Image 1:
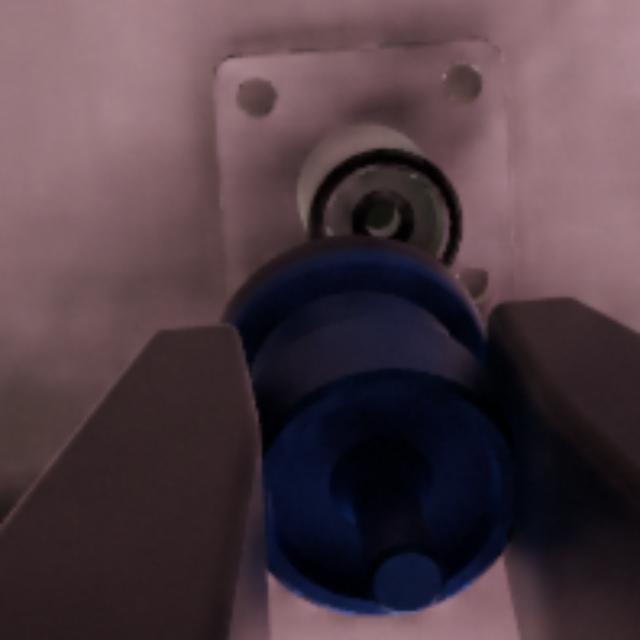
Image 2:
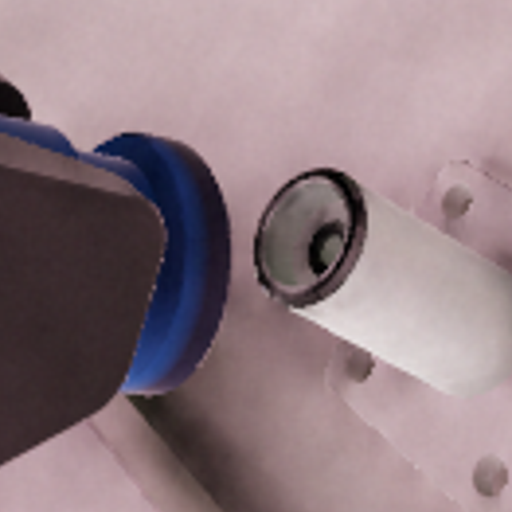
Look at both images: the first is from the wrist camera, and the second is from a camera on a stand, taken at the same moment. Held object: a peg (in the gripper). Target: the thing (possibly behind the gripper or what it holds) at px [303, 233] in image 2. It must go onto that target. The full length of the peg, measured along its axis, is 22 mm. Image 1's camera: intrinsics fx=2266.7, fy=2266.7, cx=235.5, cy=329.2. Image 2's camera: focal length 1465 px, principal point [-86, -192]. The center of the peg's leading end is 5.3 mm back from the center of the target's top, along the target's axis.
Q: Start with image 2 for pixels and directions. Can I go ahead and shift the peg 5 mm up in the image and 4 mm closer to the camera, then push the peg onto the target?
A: No. Swing the peg's back end 15.3° up in the image, pivoting on its leading end. Then make that move, and push it straight on.
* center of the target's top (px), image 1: [386, 226]
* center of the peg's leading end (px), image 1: [347, 357]
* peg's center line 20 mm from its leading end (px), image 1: [400, 556]
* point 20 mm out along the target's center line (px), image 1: [422, 288]
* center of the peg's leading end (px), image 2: [160, 264]
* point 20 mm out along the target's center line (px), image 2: [39, 84]
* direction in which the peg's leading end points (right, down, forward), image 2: [0.89, 0.25, 0.38]
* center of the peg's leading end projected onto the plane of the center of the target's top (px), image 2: [225, 298]
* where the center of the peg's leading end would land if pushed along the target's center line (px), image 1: [340, 338]
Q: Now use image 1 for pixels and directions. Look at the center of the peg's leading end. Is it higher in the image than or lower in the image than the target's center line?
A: lower
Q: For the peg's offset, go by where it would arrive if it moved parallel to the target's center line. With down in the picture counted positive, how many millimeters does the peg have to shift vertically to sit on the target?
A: -6 mm
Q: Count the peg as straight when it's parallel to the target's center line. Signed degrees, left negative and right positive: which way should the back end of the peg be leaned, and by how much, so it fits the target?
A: -3.3°
